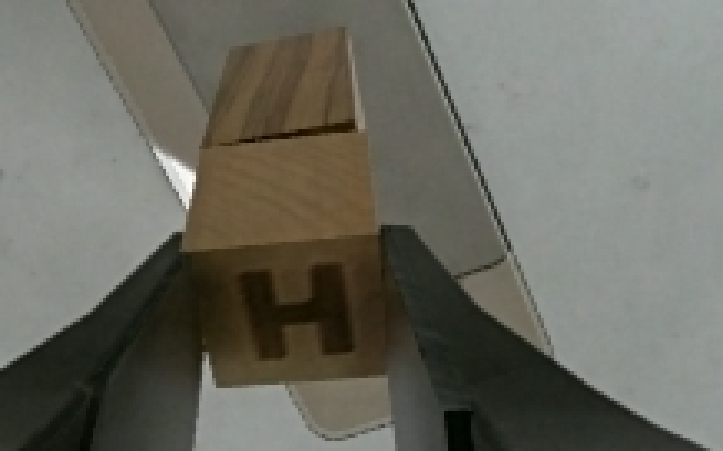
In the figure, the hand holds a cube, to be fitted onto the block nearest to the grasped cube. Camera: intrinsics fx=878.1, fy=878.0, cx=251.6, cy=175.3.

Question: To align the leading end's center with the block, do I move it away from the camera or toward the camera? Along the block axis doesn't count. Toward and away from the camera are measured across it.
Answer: Away
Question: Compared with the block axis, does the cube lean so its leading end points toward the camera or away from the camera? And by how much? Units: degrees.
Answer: 7 deg toward
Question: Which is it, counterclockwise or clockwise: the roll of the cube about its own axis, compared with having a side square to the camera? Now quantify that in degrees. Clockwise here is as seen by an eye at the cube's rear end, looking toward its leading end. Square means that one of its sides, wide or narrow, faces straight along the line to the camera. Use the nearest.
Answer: 9 deg counterclockwise
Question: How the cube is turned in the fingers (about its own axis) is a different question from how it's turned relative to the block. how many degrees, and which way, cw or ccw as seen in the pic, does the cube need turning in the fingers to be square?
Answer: 6° cw
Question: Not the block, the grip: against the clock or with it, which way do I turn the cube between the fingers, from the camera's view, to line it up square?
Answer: with
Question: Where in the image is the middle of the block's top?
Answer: x=292, y=203
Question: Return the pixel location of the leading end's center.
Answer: x=294, y=206
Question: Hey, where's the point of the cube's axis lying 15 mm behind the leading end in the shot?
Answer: x=292, y=258
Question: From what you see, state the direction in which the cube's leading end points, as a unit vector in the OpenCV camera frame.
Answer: [0.06, -0.55, 0.83]
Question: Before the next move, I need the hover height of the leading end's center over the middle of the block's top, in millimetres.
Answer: 4.2
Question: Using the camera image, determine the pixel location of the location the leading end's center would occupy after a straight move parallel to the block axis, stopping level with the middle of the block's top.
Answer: x=294, y=195
